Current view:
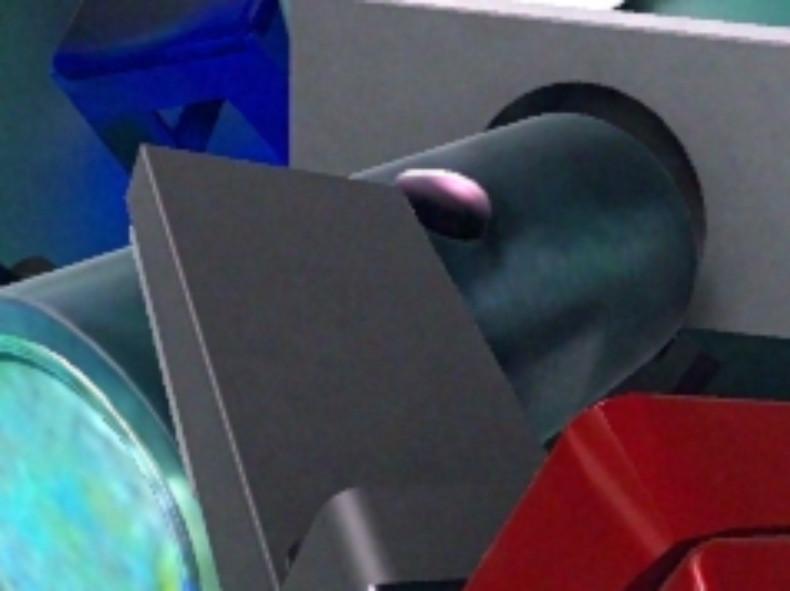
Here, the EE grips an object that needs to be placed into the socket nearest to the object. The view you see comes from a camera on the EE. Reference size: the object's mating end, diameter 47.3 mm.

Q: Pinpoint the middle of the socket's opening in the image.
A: (577, 220)
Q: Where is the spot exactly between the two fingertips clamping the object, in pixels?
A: (198, 396)
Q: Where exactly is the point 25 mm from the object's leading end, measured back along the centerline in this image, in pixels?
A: (501, 286)
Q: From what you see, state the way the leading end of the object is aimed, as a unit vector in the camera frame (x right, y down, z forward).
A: [0.50, -0.33, 0.80]
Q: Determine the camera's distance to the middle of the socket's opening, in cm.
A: 20.4 cm
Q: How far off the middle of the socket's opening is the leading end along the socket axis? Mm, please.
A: 3.6 mm
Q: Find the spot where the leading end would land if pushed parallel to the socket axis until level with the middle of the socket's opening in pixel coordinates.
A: (585, 242)
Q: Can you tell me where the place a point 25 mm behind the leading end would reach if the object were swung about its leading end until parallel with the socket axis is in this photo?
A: (507, 274)
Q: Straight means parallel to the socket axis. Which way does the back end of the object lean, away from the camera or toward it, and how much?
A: Away from the camera, 4 degrees.
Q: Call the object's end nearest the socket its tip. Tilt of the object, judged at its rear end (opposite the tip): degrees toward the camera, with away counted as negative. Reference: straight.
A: -4°
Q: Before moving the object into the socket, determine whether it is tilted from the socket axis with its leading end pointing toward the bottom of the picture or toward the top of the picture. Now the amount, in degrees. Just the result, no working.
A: 3 degrees up
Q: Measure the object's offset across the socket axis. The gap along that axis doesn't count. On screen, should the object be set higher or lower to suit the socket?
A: higher
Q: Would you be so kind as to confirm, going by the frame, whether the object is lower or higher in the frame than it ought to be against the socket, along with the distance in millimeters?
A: Lower, 4.2 mm
